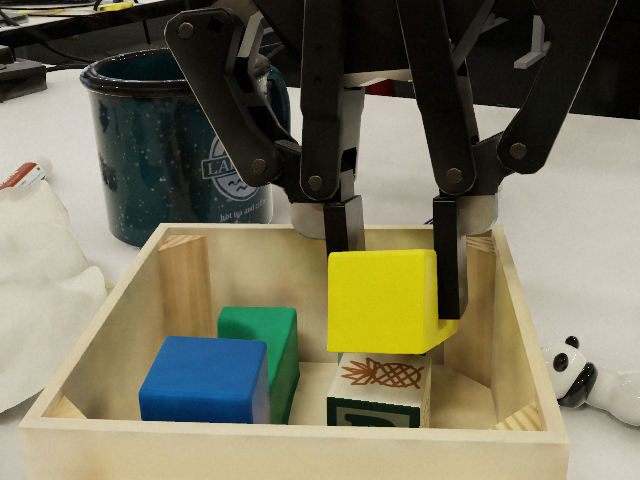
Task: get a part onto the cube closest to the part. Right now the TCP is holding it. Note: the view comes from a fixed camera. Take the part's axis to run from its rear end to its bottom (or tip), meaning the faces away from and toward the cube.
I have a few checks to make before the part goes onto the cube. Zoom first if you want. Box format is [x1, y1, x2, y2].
[250, 190, 510, 450]
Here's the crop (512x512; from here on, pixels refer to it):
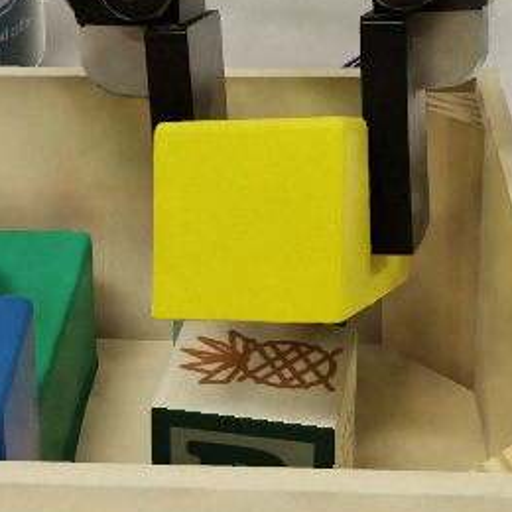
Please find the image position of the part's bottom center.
(291,299)
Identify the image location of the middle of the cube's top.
(257,364)
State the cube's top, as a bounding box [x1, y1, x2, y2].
[144, 307, 361, 428]
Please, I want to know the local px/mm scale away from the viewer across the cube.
3.3
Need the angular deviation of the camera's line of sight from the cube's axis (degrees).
57
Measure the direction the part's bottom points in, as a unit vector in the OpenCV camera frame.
[0.02, 1.00, -0.01]
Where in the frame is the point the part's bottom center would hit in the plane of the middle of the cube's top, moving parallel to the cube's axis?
(290,374)
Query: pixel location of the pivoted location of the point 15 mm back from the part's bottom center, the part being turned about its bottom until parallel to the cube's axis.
(291,216)
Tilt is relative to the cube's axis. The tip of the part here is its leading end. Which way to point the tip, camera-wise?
Away from the camera.
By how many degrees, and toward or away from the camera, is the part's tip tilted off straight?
24 degrees, toward the camera.
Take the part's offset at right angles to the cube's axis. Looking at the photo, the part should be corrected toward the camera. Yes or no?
No
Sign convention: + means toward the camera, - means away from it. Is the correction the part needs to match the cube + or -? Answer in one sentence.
The correction is -.
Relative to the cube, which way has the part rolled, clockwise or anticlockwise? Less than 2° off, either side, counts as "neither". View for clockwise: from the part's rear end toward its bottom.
clockwise
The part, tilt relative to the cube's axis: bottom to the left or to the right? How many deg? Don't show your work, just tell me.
1° right
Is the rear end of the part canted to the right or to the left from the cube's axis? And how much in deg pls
1° left
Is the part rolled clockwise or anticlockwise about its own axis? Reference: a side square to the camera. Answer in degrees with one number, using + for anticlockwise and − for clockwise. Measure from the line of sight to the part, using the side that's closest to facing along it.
-13
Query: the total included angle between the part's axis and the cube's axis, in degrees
24
